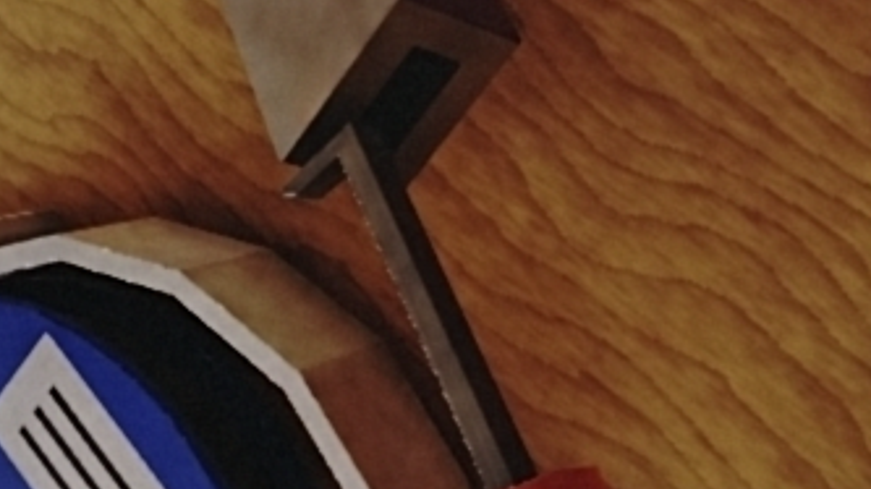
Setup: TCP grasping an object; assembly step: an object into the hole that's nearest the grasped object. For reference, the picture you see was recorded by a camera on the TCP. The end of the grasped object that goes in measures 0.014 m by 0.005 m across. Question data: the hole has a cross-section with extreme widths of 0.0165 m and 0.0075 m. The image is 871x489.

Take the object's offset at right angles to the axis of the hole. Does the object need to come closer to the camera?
Yes.
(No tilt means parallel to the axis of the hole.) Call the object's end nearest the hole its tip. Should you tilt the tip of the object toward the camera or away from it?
away
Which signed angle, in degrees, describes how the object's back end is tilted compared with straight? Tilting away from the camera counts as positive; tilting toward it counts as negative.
+15°
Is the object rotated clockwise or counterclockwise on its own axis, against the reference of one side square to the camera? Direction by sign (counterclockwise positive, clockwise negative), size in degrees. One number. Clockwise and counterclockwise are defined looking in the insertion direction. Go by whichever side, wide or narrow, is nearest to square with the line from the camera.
36
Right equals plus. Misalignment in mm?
-10.8 mm
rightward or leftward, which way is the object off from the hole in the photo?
leftward
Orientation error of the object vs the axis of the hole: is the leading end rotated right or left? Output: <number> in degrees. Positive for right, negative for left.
-2
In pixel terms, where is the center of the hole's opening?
[401, 104]
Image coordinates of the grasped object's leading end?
[327, 156]
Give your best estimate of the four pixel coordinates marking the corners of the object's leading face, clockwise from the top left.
[277, 186], [350, 119], [378, 125], [306, 191]
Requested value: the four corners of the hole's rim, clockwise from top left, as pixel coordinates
[413, 45], [462, 63], [389, 158], [341, 144]
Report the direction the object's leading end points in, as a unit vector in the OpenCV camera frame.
[-0.41, -0.85, 0.33]
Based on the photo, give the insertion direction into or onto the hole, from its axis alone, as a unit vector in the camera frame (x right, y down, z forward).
[-0.34, -0.75, 0.56]
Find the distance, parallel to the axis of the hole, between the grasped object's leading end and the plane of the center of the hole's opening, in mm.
1.7 mm
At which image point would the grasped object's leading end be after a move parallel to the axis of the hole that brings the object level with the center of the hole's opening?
[323, 147]
